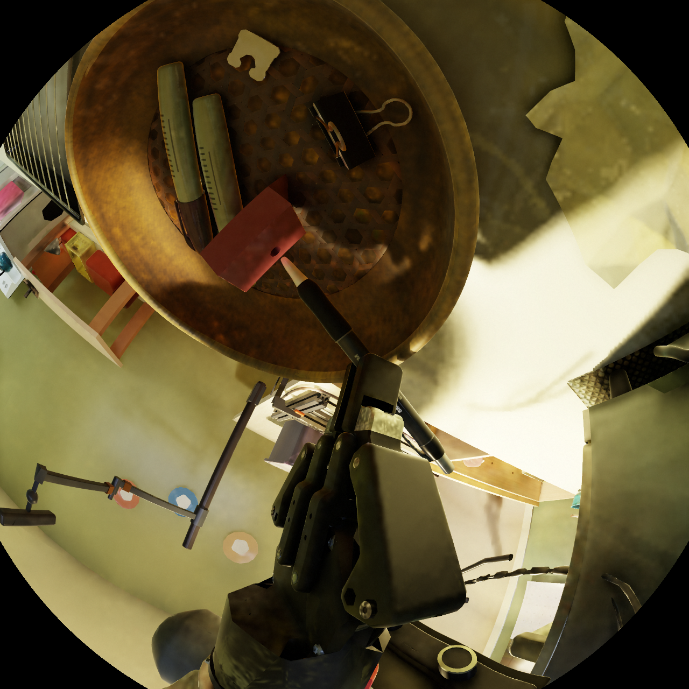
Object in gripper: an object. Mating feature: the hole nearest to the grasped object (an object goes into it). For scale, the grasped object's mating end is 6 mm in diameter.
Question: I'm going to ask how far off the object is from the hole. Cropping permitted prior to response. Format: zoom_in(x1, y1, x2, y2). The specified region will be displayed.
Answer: zoom_in(240, 240, 340, 340)
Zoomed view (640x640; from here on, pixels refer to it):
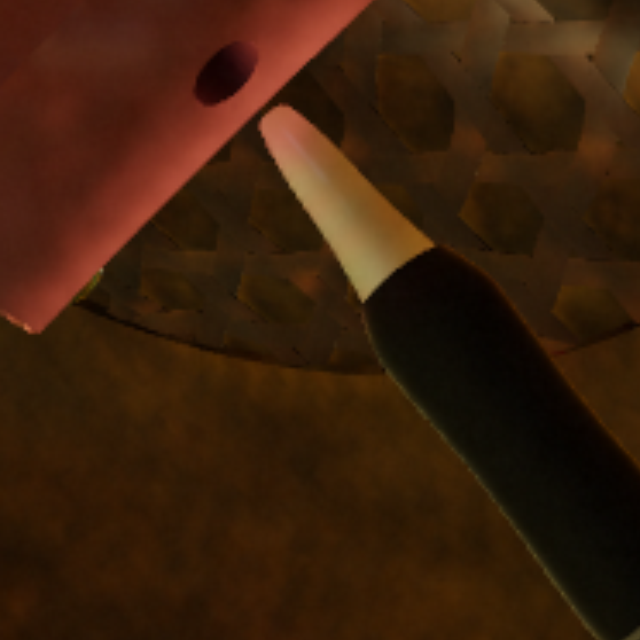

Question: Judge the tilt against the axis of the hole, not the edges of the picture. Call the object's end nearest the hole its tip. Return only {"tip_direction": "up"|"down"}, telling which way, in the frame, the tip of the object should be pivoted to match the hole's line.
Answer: {"tip_direction": "down"}

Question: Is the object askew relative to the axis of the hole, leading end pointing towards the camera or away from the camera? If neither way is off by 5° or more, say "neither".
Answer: towards

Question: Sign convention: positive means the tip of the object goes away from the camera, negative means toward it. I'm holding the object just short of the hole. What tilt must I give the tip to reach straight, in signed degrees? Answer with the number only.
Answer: 10

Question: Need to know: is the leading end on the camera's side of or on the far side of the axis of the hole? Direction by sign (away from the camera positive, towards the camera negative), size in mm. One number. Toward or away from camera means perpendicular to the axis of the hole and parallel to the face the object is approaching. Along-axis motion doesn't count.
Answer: -2.1

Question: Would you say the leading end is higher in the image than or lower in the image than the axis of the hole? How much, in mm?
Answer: higher, 0.1 mm

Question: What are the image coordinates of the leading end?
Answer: (272, 115)

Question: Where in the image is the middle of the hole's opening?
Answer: (226, 73)

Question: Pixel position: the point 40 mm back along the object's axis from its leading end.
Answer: (585, 508)

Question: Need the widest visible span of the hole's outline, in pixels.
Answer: 82 px

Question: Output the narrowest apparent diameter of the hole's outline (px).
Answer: 43 px

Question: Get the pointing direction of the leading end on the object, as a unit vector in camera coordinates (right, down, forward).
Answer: [-0.62, -0.78, -0.04]

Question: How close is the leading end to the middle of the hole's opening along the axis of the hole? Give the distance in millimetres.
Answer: 7.3 mm

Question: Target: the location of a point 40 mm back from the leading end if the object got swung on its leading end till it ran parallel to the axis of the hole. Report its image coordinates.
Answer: (622, 453)

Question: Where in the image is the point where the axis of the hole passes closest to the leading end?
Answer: (281, 125)

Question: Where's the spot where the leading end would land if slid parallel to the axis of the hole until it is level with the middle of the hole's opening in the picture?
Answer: (217, 62)

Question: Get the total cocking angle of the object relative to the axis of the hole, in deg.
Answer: 13°
